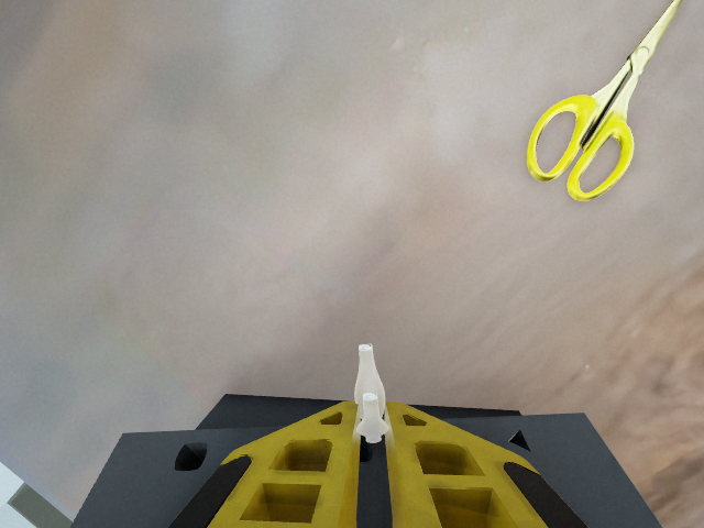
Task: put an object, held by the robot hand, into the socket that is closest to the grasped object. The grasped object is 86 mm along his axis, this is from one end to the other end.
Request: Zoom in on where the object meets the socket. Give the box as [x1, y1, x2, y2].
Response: [300, 390, 420, 510]
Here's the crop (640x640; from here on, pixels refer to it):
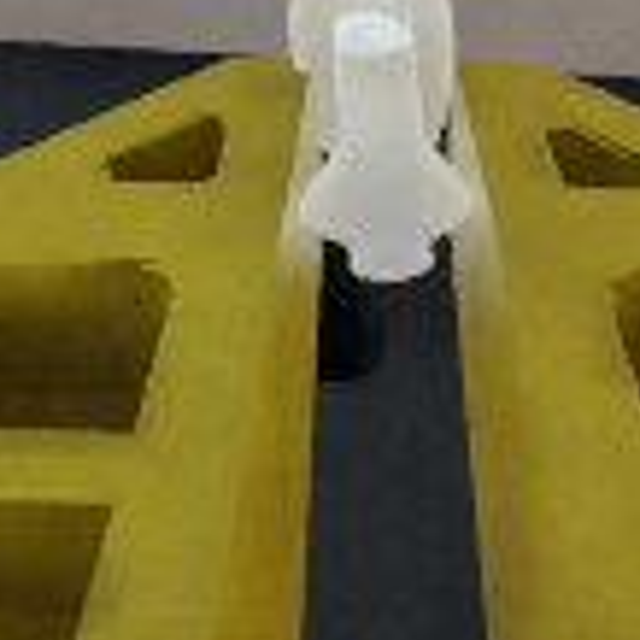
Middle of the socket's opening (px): (315, 307)
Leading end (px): (391, 263)
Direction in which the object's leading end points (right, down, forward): [0.07, 0.64, 0.77]
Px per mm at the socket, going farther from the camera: 14.6
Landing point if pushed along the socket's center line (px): (389, 276)
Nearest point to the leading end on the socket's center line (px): (316, 295)
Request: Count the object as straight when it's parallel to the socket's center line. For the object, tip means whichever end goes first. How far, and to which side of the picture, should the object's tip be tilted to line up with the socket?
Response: 3° to the left
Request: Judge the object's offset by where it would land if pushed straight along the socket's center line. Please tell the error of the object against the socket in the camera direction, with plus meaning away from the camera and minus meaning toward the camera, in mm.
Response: +3.1 mm
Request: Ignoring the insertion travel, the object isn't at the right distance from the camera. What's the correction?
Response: Bring it closer to the camera.
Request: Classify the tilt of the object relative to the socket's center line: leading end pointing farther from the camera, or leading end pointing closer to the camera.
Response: Farther
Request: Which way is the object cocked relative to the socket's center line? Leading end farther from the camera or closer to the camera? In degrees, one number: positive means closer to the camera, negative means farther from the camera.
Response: -13
